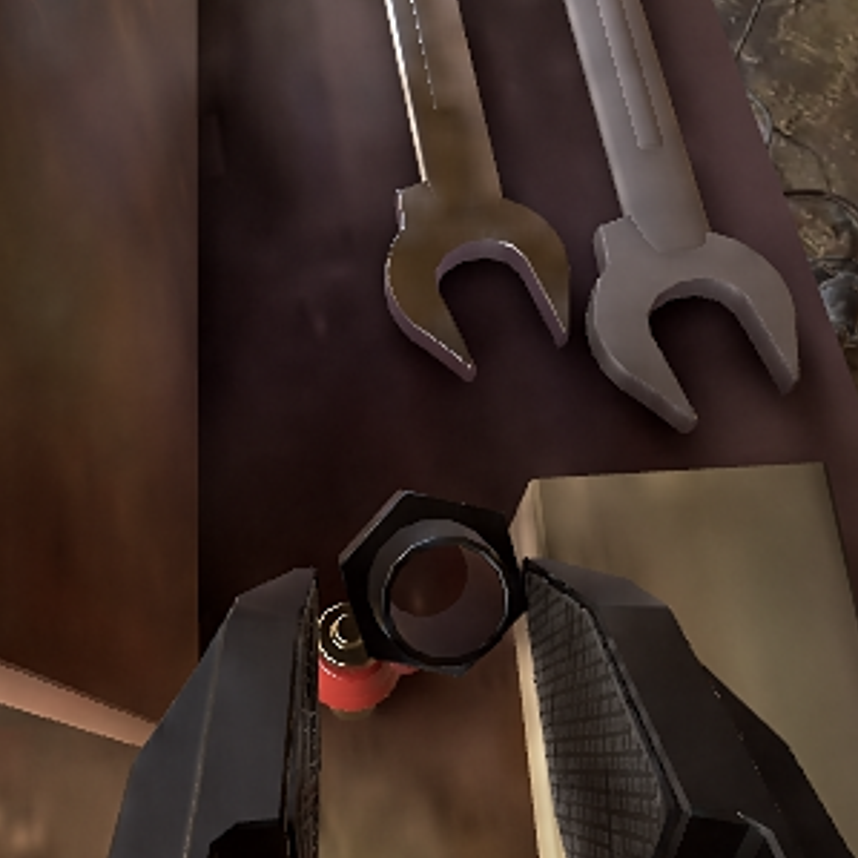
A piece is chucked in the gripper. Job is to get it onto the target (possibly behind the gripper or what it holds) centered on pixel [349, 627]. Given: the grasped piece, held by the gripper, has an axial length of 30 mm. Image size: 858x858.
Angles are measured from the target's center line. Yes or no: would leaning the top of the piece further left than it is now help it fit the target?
yes
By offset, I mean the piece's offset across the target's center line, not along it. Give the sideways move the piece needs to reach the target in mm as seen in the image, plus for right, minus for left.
-10.4 mm
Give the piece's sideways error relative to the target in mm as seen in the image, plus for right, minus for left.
+10.4 mm
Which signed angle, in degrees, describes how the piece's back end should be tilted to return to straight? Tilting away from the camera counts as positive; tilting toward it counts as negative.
+26.5°
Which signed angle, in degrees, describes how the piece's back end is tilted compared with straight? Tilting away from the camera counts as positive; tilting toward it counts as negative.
-26.5°
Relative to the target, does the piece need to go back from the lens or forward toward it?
Forward toward the lens, 6.4 mm.
